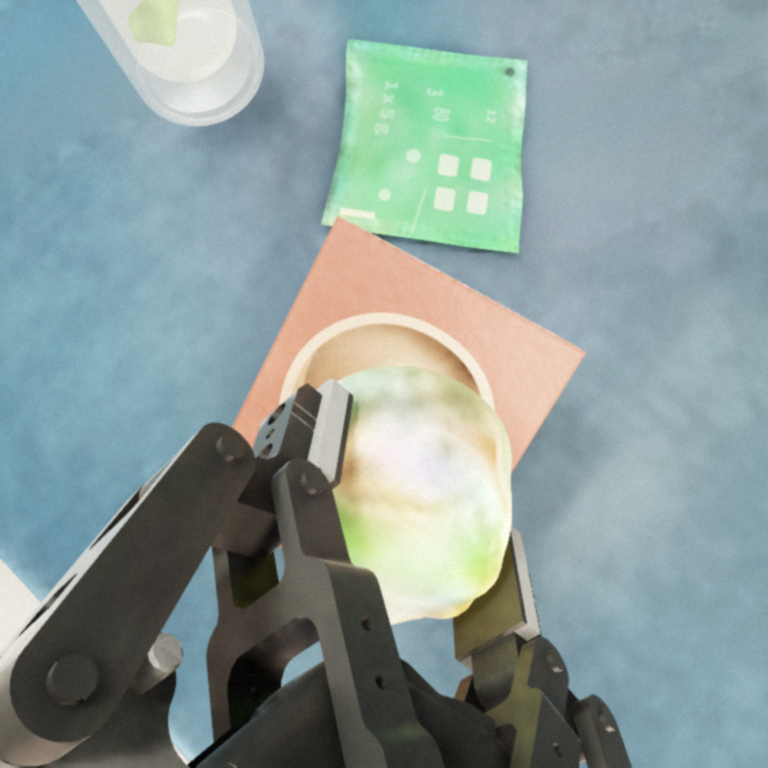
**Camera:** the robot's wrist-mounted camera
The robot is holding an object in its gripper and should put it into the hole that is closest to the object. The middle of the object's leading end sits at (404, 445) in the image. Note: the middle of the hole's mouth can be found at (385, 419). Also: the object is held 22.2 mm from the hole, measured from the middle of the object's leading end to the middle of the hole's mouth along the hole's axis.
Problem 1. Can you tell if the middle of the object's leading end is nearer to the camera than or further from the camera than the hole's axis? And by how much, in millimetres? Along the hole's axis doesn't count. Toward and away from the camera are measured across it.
1.1 mm further
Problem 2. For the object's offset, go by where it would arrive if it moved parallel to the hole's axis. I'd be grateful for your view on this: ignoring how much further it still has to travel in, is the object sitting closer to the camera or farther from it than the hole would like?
farther
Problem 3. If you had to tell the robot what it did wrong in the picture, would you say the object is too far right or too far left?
I'd say it's too far right.
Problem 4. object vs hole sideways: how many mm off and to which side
7.1 mm, right
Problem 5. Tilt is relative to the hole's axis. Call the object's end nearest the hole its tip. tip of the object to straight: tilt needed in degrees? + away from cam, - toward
+23°
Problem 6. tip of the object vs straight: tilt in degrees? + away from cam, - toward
-23°
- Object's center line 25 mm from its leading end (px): (397, 506)
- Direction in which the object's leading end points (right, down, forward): [0.09, -0.57, 0.82]
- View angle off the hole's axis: 16°
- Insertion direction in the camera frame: [0.06, -0.21, 0.98]
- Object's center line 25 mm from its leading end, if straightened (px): (401, 474)
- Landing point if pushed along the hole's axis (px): (406, 425)
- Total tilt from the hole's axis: 23°
